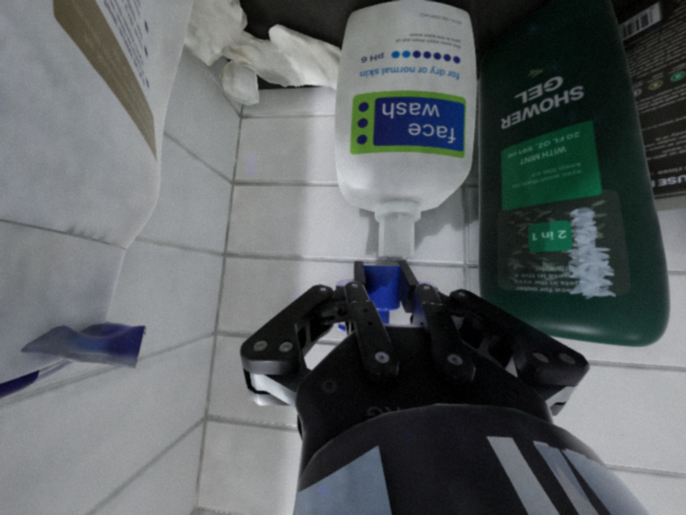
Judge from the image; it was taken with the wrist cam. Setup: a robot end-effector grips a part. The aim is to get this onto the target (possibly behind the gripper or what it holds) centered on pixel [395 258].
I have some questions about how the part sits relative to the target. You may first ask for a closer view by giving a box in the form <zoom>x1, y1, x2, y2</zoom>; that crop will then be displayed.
<zoom>320, 220, 430, 330</zoom>
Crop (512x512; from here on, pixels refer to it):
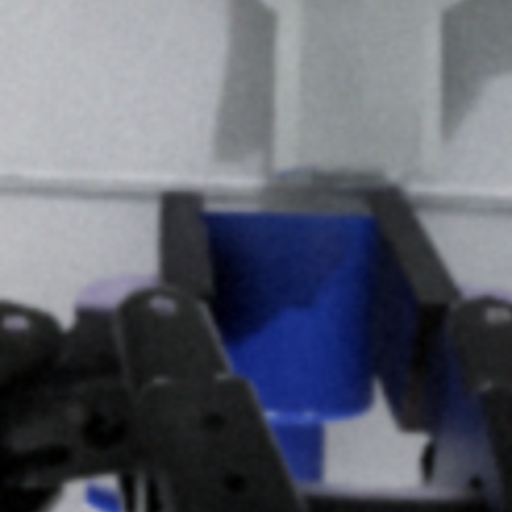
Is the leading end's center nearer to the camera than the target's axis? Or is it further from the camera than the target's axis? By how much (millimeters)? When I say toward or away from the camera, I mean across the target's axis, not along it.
Unclear from this view: somewhere between 5.0 mm further and 26.0 mm further. A closer look or another angle would help.
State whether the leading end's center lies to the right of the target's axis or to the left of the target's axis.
Left
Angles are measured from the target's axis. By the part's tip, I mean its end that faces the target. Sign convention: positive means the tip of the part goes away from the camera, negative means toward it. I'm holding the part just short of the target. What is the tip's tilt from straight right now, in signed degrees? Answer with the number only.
-5
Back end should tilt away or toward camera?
toward
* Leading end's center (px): (285, 213)
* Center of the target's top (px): (355, 177)
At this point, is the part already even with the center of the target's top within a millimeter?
No
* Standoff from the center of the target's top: 5.4 mm
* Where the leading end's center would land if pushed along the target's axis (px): (286, 180)
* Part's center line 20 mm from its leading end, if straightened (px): (281, 337)
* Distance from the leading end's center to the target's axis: 13.0 mm
